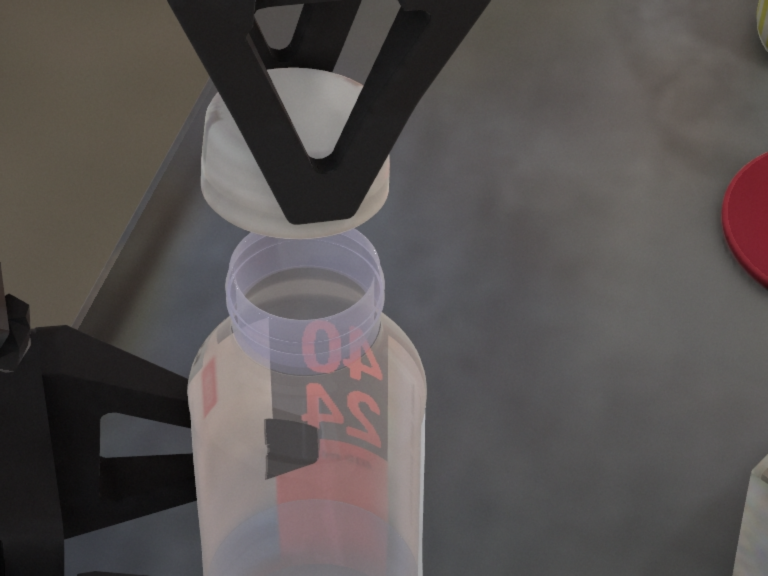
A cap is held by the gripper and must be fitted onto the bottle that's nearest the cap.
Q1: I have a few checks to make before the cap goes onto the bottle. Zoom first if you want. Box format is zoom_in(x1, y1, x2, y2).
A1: zoom_in(110, 0, 450, 340)
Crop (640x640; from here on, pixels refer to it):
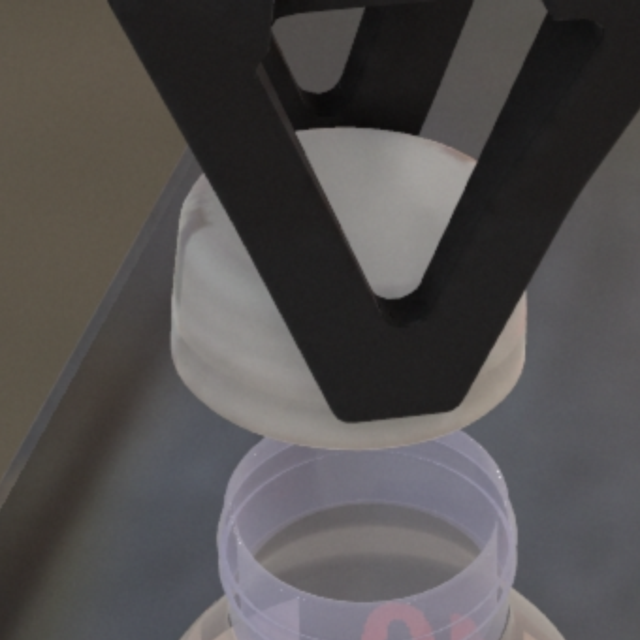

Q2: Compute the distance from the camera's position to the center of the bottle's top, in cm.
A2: 50.4 cm

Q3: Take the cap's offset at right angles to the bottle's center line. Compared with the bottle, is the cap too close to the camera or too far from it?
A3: Too far

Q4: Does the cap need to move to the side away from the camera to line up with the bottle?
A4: No

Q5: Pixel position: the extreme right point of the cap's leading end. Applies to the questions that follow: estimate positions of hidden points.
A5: x=525, y=356

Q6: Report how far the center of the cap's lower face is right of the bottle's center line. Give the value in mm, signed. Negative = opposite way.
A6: -2

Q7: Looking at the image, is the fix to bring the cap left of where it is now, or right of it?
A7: The fix is to bring it right.

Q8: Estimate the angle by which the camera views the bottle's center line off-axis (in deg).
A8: 44.3 deg

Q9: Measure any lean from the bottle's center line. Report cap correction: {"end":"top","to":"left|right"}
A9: {"end":"top","to":"left"}

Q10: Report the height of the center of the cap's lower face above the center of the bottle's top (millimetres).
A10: 22 mm

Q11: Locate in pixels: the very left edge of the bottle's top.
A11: x=222, y=506

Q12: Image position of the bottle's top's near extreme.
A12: x=369, y=608

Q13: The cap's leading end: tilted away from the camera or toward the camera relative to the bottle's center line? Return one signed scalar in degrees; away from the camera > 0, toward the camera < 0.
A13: -10.0

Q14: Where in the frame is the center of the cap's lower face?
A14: x=348, y=354

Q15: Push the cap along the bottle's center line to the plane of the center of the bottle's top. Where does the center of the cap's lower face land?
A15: x=352, y=486

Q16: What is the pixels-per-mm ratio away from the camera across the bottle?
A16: 5.9

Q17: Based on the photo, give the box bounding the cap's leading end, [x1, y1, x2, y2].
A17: [170, 259, 523, 456]
